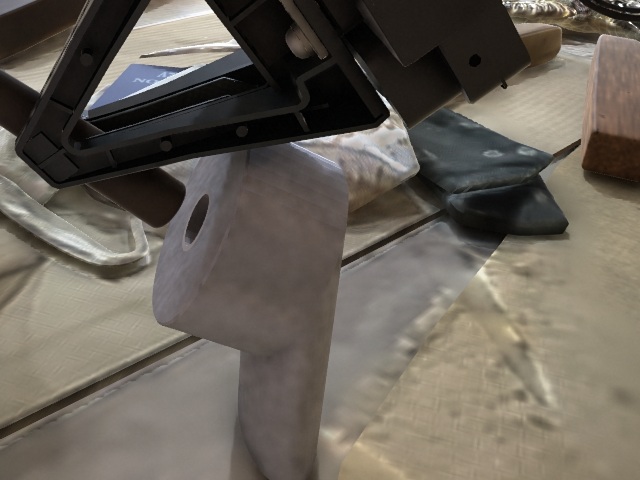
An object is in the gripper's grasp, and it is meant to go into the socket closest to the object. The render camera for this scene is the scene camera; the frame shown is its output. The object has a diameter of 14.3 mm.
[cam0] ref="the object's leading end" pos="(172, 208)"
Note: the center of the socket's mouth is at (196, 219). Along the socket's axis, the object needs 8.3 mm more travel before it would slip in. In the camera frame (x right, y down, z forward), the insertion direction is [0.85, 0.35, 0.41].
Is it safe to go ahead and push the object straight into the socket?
Not yet. Tilt the object's tail end 11° toward the bottom of the picture and 6° away from the viewer, pivoting on its leading end. Shift the object 0.6 mm toward the bottom of the picture and 4.1 mm away from the viewer. Then guide it straight in.
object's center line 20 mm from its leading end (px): (107, 166)
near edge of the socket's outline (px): (203, 222)
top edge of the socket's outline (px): (207, 193)
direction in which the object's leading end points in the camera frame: [0.72, 0.51, 0.48]
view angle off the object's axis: 72°
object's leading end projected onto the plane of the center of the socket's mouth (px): (201, 219)
